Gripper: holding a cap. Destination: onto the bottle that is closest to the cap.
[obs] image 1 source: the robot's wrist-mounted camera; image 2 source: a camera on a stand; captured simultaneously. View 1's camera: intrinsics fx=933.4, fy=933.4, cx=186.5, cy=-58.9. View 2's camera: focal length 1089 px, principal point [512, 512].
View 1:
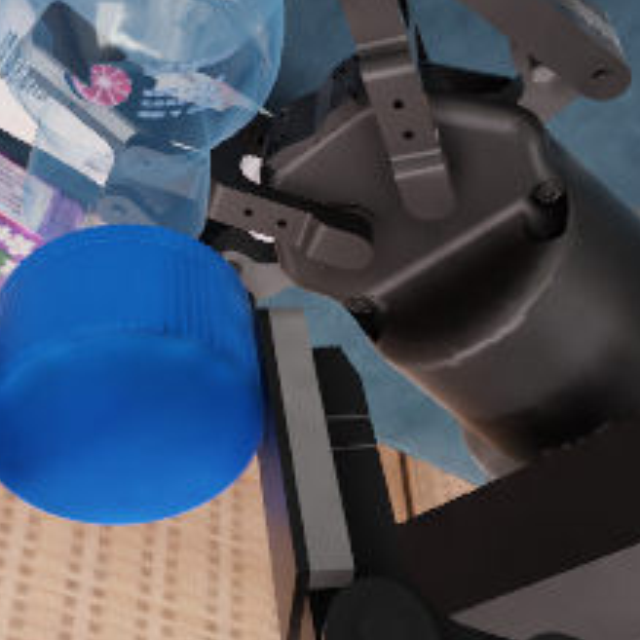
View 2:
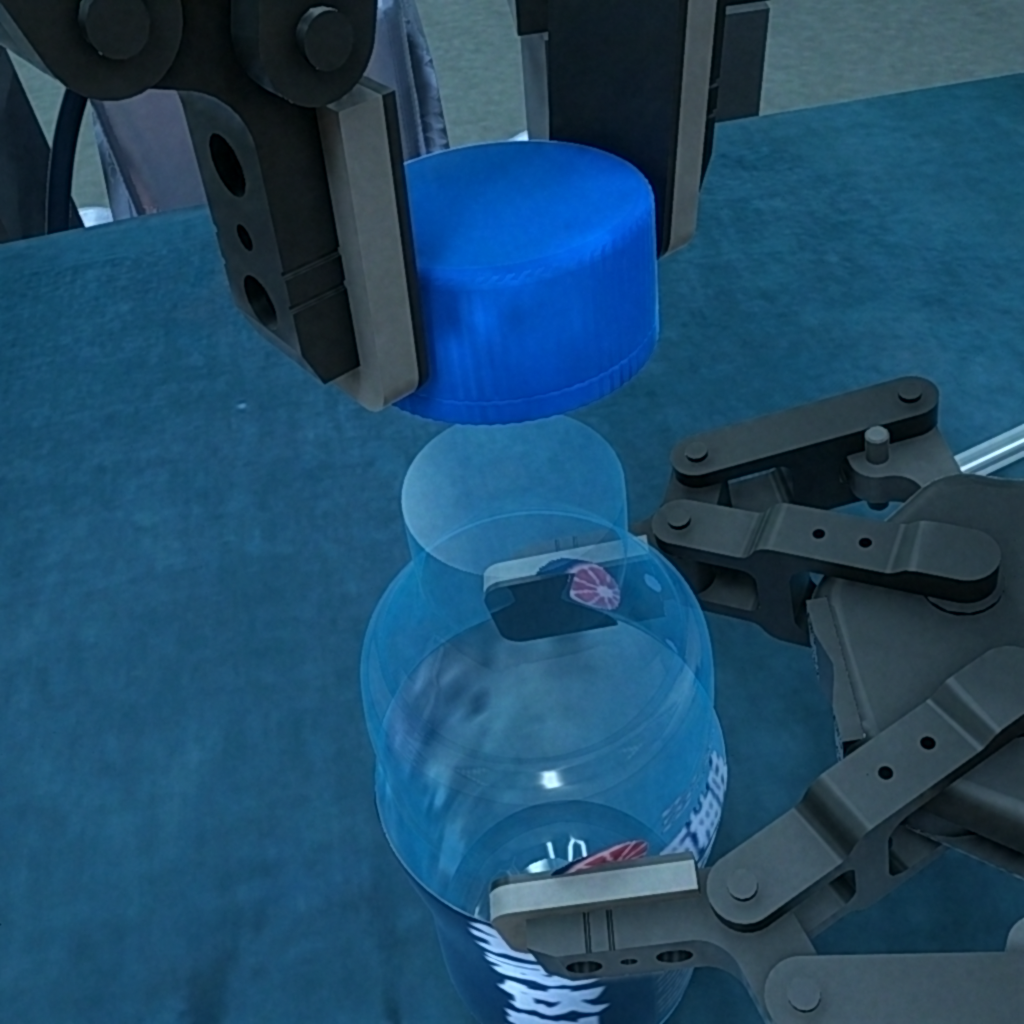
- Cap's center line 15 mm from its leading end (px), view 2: [494, 237]
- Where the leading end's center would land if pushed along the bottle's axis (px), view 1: [137, 200]
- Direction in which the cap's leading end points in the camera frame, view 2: [0.11, 0.77, 0.63]
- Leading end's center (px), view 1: [123, 322]
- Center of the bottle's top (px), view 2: [512, 486]
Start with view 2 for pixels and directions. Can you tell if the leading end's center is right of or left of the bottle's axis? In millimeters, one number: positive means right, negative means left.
1.6
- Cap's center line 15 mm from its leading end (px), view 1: [121, 405]
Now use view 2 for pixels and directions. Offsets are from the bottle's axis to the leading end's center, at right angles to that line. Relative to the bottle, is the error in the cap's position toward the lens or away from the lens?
Away from the lens
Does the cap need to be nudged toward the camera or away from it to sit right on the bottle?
Toward it
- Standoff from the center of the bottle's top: 24.4 mm
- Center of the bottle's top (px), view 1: [113, 210]
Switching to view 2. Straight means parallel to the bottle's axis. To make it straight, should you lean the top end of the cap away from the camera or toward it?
toward
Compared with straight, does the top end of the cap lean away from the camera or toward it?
away
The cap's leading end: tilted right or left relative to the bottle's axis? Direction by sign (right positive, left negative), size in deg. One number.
1
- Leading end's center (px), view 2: [507, 339]
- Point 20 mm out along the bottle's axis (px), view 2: [500, 389]
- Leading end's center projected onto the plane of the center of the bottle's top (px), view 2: [520, 461]
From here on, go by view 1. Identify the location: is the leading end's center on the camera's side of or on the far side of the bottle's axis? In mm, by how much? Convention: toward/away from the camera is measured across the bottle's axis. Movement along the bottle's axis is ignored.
3.3 mm to the camera's side
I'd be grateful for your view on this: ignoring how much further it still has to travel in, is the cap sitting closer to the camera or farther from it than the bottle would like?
closer
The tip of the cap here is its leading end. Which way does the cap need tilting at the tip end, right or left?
Right
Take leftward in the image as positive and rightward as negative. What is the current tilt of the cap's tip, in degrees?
4°
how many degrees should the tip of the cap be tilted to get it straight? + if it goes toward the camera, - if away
+9°
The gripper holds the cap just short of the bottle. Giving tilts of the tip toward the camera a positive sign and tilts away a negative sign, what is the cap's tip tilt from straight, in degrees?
-9°
